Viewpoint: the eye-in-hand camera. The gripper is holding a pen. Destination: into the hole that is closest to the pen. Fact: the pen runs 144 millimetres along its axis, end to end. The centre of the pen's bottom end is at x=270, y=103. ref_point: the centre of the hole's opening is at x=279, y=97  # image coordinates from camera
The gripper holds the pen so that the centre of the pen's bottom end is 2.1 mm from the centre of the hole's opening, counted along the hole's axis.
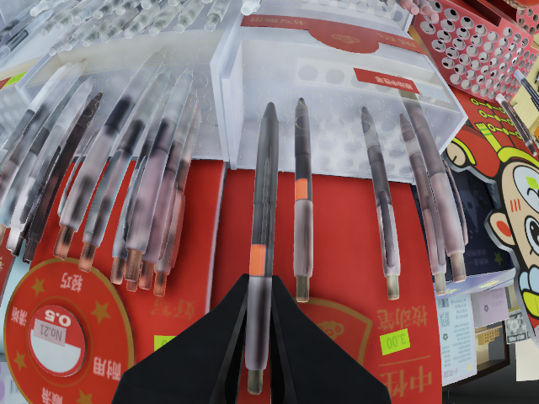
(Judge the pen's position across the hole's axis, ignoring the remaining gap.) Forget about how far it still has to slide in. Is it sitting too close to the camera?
No
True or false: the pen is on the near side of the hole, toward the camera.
False
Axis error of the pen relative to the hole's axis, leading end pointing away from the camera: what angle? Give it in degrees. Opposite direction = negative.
-13.9
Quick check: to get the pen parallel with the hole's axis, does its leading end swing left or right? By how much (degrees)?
0.2° left
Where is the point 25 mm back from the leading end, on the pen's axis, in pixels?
x=268, y=142
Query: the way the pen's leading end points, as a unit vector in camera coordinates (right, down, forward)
[0.05, -0.96, 0.29]
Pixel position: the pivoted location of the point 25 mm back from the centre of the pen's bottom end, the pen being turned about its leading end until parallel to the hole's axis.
x=268, y=134
